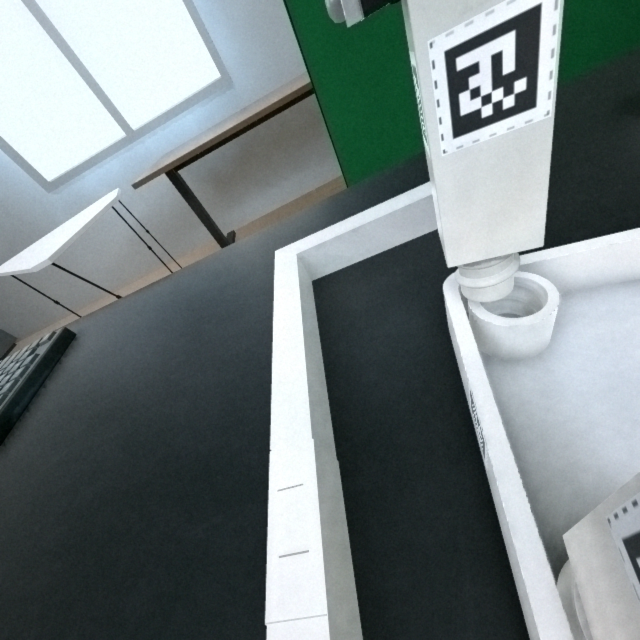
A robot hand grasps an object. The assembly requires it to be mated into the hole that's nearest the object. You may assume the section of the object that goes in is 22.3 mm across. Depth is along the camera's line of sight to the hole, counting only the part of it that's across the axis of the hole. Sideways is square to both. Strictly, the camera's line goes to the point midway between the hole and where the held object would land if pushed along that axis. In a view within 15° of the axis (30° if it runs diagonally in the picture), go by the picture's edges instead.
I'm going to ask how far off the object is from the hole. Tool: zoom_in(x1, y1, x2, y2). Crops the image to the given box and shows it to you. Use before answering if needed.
zoom_in(310, 50, 640, 380)
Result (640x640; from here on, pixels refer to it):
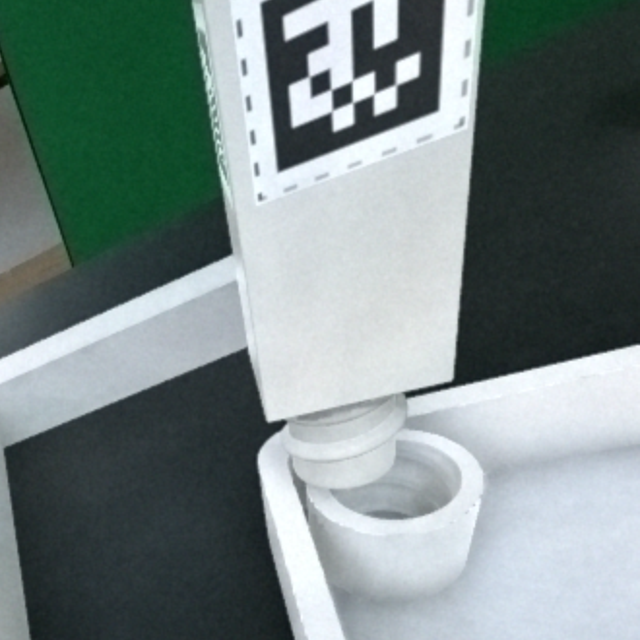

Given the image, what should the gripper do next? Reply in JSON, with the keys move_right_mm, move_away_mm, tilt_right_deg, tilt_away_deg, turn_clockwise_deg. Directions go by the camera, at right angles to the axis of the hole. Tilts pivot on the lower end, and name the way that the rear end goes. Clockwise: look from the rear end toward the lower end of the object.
{"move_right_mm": 9.6, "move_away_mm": -2.9, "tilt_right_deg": 2, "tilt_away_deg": -5, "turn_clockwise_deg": 0}
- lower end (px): (342, 463)
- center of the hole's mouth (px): (391, 478)
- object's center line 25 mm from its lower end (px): (336, 368)
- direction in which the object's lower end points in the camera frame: [0.39, 0.71, 0.58]
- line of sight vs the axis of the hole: 44 deg
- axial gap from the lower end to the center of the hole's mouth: 0.0021 m
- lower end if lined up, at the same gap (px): (391, 471)
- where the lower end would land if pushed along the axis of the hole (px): (342, 469)
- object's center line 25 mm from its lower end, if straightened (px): (341, 374)
